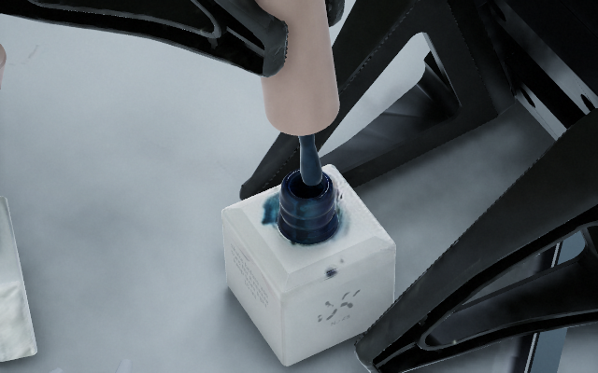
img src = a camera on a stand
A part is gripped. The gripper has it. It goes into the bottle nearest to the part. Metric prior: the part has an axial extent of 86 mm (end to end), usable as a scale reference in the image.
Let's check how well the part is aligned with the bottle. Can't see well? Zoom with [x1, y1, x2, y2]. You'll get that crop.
[260, 80, 420, 240]
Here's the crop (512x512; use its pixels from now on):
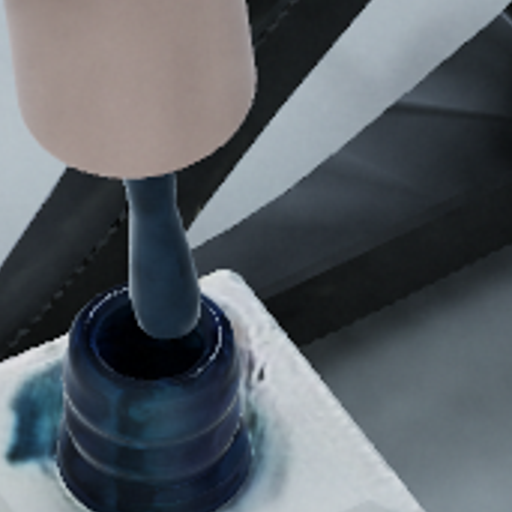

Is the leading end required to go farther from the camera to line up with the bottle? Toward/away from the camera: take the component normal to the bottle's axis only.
yes

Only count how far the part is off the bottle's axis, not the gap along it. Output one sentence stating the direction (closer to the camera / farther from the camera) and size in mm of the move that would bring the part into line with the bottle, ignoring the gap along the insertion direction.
Move it 2 mm farther from the camera.

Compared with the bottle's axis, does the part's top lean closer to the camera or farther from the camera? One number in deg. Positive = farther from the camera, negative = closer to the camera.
-5

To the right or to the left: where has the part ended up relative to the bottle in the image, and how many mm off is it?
To the right, 1 mm

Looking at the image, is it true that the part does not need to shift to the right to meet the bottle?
Yes

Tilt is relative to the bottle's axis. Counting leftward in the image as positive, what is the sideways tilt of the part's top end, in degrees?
4°
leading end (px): (169, 323)
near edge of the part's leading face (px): (170, 349)
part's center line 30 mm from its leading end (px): (129, 37)
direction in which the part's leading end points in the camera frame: [0.09, 0.61, 0.79]
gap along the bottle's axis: 3 mm
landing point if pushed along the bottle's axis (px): (170, 350)
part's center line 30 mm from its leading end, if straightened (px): (163, 7)
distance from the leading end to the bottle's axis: 2 mm
